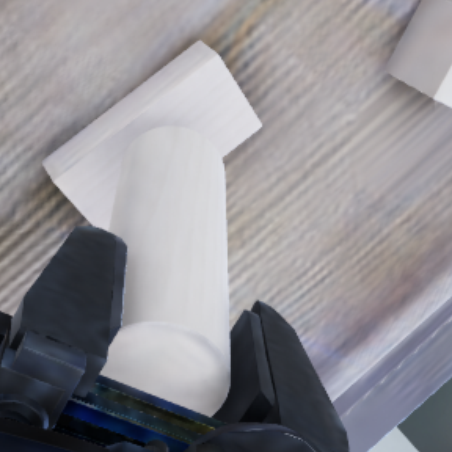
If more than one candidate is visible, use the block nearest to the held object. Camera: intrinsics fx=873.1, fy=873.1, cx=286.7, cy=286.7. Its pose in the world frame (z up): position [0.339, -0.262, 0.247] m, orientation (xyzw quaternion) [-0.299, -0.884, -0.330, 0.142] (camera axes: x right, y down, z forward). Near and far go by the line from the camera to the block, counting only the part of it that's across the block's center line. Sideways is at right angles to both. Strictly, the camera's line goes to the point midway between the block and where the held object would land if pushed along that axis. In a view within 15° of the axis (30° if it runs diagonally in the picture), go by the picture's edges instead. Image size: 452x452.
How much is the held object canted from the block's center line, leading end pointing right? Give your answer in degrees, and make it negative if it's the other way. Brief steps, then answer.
Leading end at [173, 174]
50 mm back along its center line: [165, 268]
If it were straight, that would be at [244, 256]
The difference has a component of 67.0 px left
At about 4.13 px/mm, that's 67.0 / 4.13 = 16.2 mm
Its tail end leans asin(16.2 / 50) = 19° that way, so its leading end points right
=> 19
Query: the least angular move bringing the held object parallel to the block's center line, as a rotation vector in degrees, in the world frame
[-11, -20, 0]
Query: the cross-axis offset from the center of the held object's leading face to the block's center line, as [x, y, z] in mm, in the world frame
[-2.0, 0.9, 0.0]
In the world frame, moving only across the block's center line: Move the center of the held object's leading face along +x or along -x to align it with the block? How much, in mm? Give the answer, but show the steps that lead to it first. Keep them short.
Move right ≈ 1.9 mm, along [-1.00, -0.07, 0.00]
Move to the far side ≈ 1.1 mm, along [-0.07, 1.00, 0.00]
x: 1.9 × -1.0 + 1.1 × -0.07 = -2.0 mm
=> -x, 2.0 mm
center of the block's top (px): [162, 152]
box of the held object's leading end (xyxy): [120, 126, 224, 219]
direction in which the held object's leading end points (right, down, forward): [-0.07, -0.56, 0.82]
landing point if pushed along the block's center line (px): [155, 154]
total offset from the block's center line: 2.2 mm
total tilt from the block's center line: 23°
